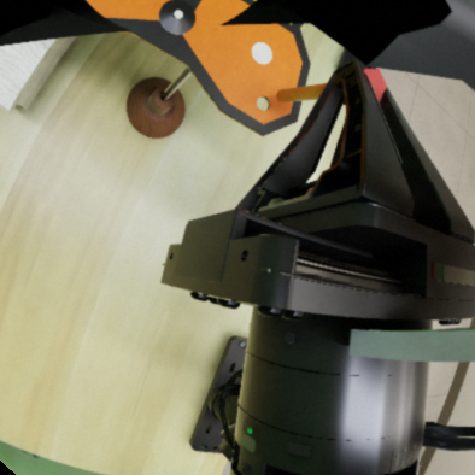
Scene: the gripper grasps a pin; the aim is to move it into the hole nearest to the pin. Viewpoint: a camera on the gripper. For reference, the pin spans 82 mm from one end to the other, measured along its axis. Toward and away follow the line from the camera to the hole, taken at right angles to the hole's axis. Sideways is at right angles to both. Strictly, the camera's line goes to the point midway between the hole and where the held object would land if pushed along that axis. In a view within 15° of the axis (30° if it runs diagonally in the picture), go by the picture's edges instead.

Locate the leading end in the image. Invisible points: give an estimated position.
(281, 96)
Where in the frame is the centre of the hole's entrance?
(263, 103)
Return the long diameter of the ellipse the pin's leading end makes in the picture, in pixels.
13 px
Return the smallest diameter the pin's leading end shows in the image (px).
11 px
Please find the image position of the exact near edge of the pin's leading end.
(275, 98)
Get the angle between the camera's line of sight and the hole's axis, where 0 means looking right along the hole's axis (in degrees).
30 deg
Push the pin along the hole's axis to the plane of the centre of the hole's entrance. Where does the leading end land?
(268, 101)
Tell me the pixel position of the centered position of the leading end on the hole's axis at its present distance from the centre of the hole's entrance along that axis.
(275, 97)
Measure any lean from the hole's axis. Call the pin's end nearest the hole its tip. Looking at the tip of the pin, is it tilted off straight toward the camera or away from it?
Away
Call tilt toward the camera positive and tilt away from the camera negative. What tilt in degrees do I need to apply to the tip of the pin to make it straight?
+5°
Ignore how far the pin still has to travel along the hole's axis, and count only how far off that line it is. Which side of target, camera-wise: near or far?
Far.
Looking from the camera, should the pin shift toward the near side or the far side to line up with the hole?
Near side
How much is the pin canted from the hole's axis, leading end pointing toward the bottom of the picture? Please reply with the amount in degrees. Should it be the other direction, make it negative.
-8
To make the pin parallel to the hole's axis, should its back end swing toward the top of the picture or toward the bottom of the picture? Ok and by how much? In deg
Up, 8 deg
